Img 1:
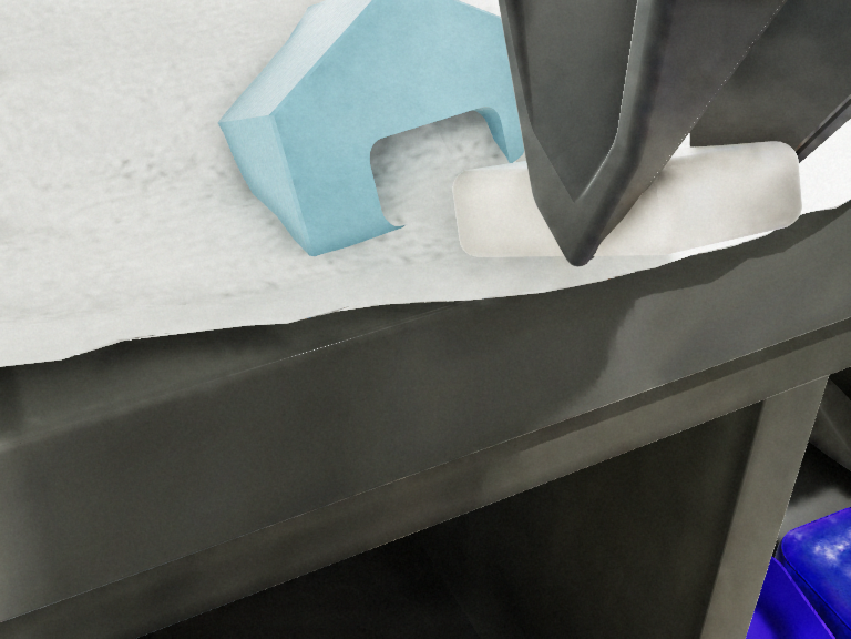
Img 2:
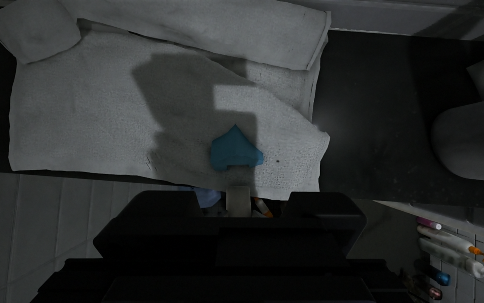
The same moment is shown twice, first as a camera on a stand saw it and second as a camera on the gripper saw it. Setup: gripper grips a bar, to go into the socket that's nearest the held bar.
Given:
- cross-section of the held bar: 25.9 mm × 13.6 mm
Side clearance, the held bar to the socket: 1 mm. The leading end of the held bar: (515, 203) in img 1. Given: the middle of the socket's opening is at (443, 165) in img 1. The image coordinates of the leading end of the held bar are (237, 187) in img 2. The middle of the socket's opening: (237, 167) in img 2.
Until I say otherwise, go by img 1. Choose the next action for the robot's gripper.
Tilt the bar's tail end 2° down in the image, pivoting on its leading end. Roll it 9° counterclockwise, as seen from its tail end. Shift the bar 6 mm up in the image and 1 mm closer to the camera. Then slide it straight in.

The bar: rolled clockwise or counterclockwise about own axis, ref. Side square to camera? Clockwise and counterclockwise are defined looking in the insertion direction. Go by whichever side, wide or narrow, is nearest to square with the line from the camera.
counterclockwise

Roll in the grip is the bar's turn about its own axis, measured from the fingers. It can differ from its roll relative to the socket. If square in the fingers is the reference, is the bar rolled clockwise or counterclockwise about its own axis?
clockwise
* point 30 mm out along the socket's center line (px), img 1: (540, 163)
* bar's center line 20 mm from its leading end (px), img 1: (593, 199)
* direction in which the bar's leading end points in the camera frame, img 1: [-0.49, -0.07, 0.87]
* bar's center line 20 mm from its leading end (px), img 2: (238, 205)
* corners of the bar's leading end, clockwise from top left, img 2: (227, 185), (249, 185), (247, 188), (226, 189)
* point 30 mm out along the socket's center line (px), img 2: (238, 193)
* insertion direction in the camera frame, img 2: [-0.03, -0.88, 0.47]
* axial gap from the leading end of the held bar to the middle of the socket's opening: 22 mm
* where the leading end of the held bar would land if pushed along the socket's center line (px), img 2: (237, 169)
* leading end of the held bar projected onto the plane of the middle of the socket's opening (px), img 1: (448, 200)
